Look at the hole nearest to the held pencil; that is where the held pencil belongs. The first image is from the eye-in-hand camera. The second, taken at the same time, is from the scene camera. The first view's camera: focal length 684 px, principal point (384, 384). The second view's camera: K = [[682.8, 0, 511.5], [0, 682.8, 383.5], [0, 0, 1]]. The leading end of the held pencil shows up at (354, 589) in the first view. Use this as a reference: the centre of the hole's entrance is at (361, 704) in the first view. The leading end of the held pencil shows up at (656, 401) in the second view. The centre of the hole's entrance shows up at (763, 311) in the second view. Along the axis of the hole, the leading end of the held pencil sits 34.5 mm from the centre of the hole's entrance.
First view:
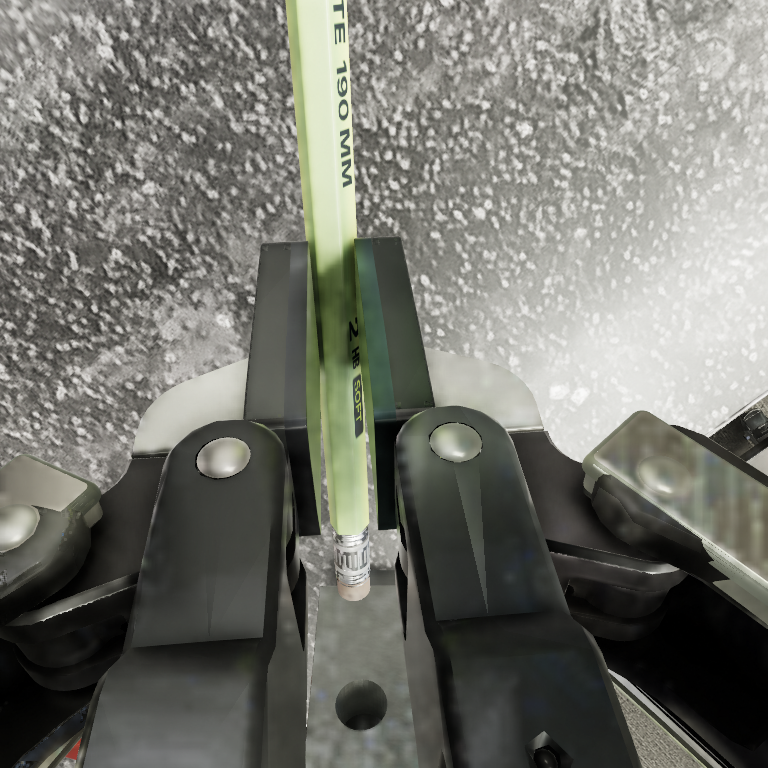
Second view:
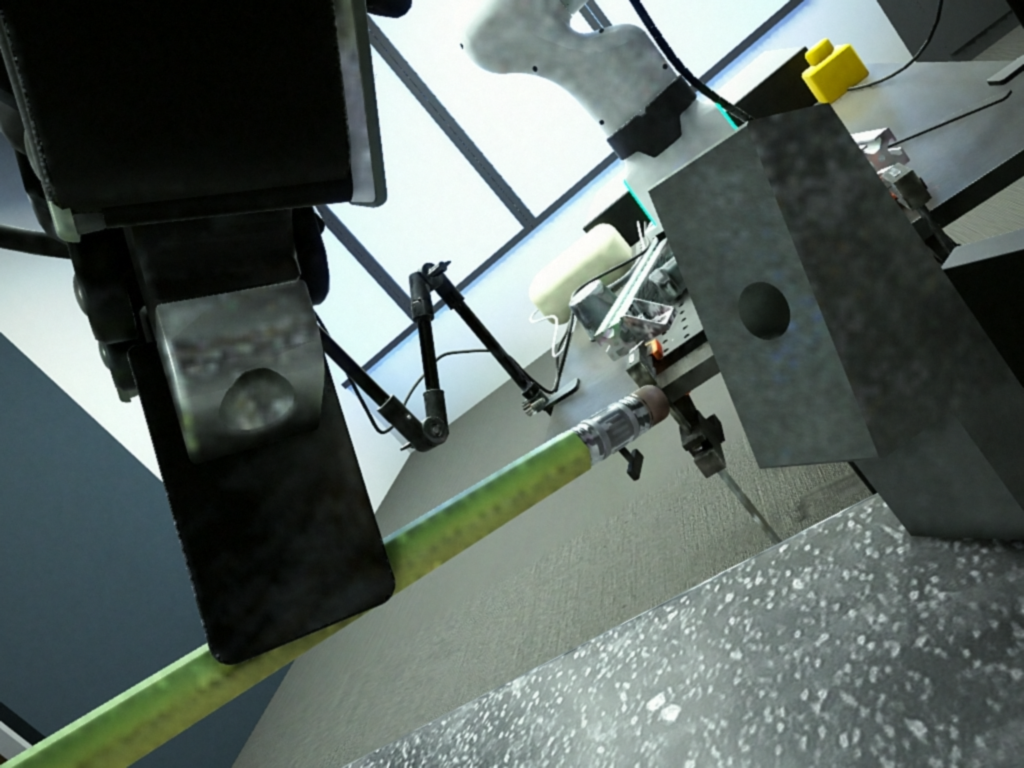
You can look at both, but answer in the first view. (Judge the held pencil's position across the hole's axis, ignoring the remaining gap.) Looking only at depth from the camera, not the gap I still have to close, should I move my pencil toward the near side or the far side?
Toward the near side.
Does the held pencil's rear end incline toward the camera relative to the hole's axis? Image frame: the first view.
No
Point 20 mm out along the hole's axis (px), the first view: (357, 657)
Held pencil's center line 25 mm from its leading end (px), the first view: (348, 501)
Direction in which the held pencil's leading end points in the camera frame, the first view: [0.02, 0.84, 0.54]
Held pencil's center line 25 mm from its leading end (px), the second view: (550, 466)
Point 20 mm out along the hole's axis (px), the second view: (696, 341)
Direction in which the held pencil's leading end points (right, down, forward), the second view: [0.78, -0.40, 0.48]
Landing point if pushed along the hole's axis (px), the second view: (777, 342)
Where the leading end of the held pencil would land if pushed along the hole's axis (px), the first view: (360, 676)
